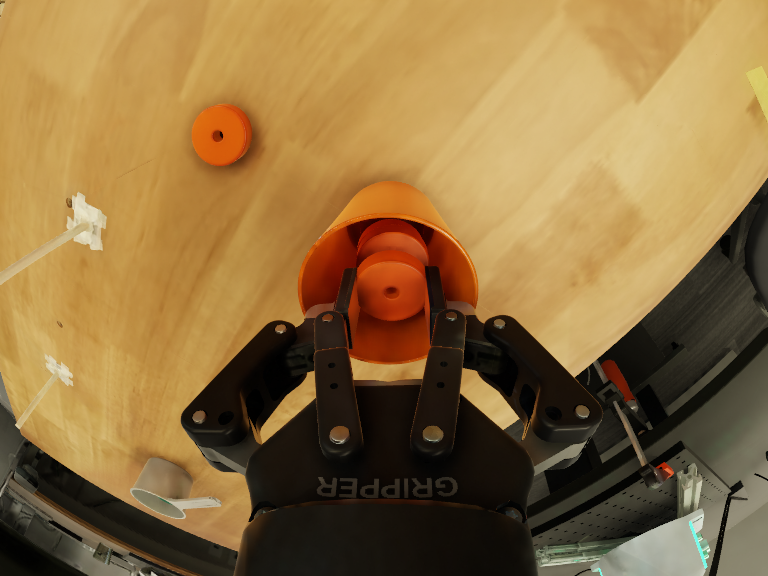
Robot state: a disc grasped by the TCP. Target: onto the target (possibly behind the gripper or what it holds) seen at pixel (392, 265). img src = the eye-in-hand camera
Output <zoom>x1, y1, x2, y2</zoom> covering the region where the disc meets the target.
<zoom>320, 200, 470, 350</zoom>
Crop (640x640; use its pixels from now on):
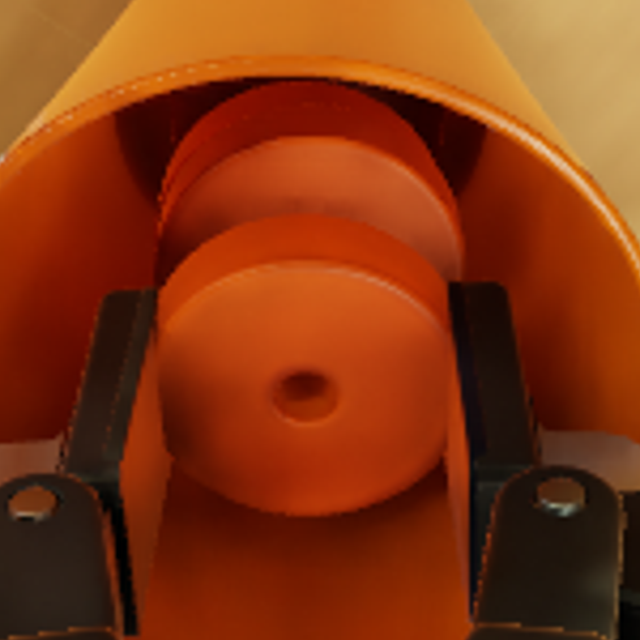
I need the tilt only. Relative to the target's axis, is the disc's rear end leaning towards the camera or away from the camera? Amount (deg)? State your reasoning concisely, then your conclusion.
Leading end at (306, 344)
10 mm back along its center line: (306, 398)
If it were straight, that would be at (305, 391)
The difference has a component of 7.2 px away from the camera
At about 7.45 px/mm, that's 7.2 / 7.45 = 1.0 mm
Its rear end leans asin(1.0 / 10) = 6° that way, so its leading end points towards the camera
Final answer: Away, 6 degrees
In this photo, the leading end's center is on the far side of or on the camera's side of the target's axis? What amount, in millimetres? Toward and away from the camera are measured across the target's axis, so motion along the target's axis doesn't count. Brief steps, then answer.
Leading end at (306, 344), target at (309, 280)
Gap along the axis ≈ 3.3 mm
Pushed straight on, it lands at (306, 329)
Its miss has a component of 49.0 px away from the camera
Scale that way ≈ 7.33 px/mm
Offset = 49.0 / 7.33 = 6.7 mm
Final answer: Far side, 6.7 mm
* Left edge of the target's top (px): (150, 278)
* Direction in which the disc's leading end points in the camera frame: [0.02, -0.62, 0.78]
